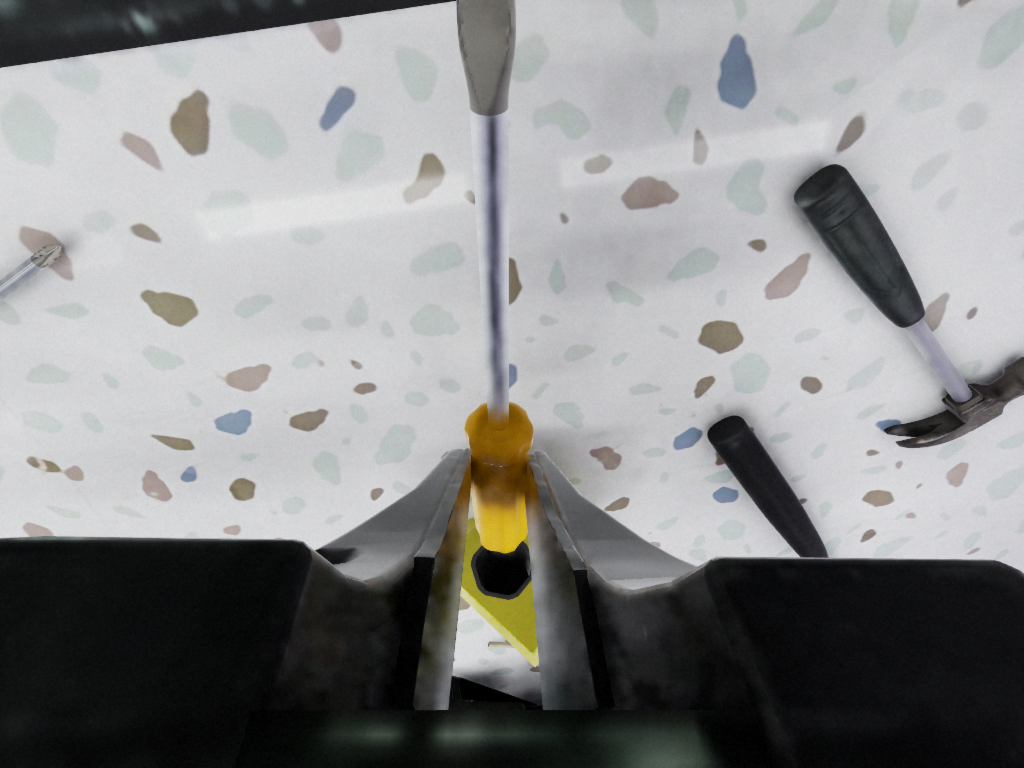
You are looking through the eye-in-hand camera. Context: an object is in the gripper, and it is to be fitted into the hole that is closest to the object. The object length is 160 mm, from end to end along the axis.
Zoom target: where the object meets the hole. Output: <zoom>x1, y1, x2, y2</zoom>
<zoom>400, 430, 630, 660</zoom>
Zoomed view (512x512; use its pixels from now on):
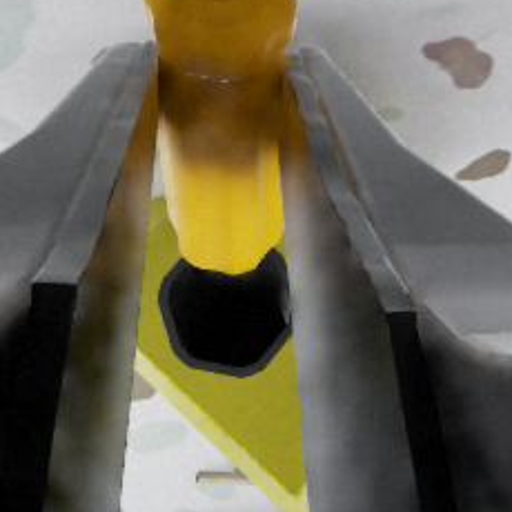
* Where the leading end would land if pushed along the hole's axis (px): (239, 282)
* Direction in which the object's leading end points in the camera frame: [-0.01, 0.61, 0.79]
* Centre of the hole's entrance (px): (229, 303)
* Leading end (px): (226, 223)
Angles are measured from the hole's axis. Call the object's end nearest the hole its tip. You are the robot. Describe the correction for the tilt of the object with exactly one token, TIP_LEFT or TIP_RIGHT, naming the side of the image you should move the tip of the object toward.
TIP_RIGHT
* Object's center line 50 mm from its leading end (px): (222, 64)
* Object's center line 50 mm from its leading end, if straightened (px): (197, 91)
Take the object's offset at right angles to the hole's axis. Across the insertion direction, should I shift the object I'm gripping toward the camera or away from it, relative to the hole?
I should shift it toward the camera.
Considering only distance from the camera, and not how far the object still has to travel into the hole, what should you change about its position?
Move it closer to the camera
